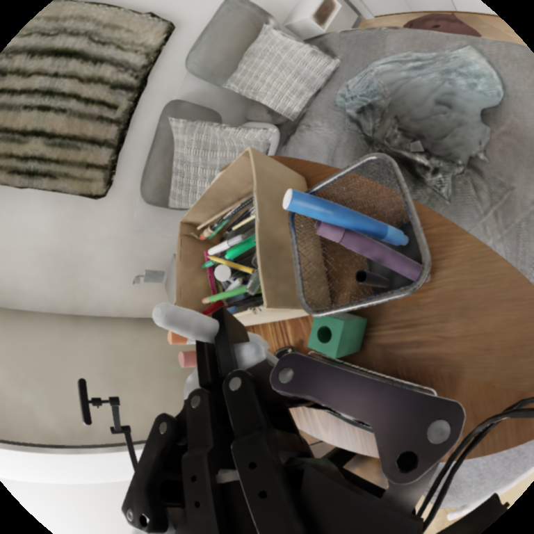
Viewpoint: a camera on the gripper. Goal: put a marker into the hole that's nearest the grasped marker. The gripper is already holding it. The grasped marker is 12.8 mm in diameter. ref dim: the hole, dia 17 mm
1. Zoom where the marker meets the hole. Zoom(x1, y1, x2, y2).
zoom(230, 290, 370, 430)
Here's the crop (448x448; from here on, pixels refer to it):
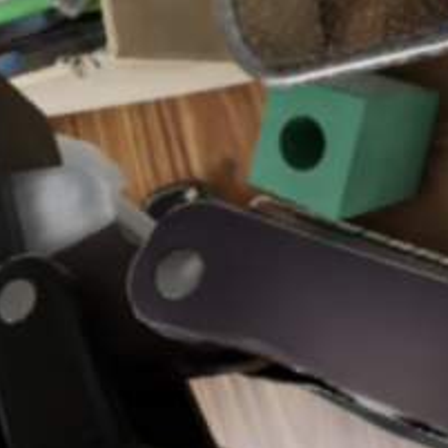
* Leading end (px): (122, 183)
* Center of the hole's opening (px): (301, 143)
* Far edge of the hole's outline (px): (279, 146)
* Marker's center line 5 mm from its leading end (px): (114, 181)
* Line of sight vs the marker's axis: 21 degrees
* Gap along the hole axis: 71.9 mm
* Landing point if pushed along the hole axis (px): (301, 159)
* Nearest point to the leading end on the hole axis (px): (123, 163)
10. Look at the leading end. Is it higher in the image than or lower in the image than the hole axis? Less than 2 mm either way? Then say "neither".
Lower
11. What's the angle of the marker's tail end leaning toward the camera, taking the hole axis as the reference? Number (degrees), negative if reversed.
+29
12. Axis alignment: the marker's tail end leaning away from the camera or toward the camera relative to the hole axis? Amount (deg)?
Toward, 29 degrees
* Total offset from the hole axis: 4.8 mm
